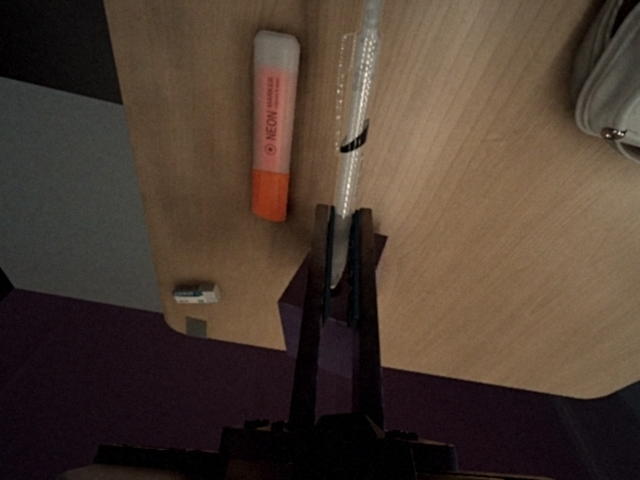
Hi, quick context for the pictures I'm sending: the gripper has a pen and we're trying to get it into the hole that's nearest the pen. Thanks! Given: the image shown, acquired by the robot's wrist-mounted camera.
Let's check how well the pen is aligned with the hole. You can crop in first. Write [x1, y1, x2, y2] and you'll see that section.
[270, 230, 370, 330]
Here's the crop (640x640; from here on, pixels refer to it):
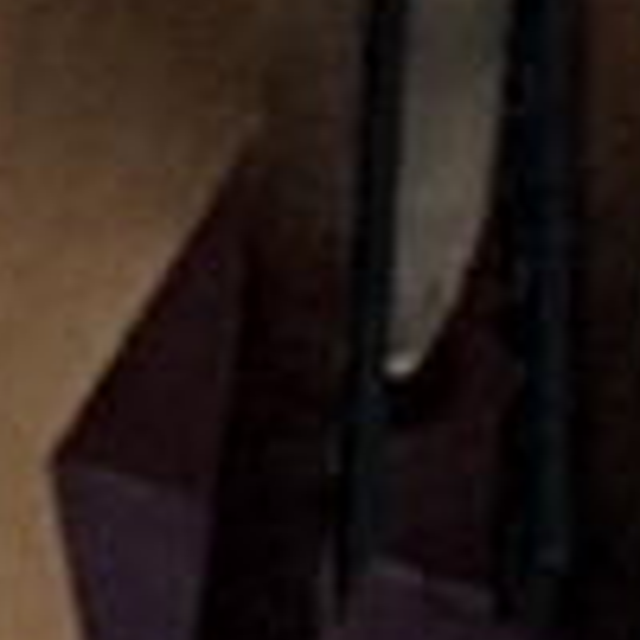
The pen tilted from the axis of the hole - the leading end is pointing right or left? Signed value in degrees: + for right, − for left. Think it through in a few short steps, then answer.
Leading end at [397, 359]
30 mm back along its center line: [427, 146]
If it were straight, that would be at [398, 132]
The difference has a component of 29.1 px right
At about 11.51 px/mm, that's 29.1 / 11.51 = 2.5 mm
Its back end leans asin(2.5 / 30) = 5° that way, so its leading end points left
=> -5
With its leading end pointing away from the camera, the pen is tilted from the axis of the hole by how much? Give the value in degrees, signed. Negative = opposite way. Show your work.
If it were straight, the pen would be seen about 41° from end-on
It's seen about 38° from end-on
Its back end leans 41 - 38 = 3° closer to the camera, so its leading end points farther from the camera
=> 3
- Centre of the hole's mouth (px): [397, 375]
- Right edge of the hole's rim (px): [463, 376]
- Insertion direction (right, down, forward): [0.02, 0.76, 0.65]
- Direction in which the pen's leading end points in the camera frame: [-0.06, 0.72, 0.69]
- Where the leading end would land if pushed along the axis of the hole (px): [397, 372]
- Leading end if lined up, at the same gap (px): [397, 363]
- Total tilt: 6 degrees
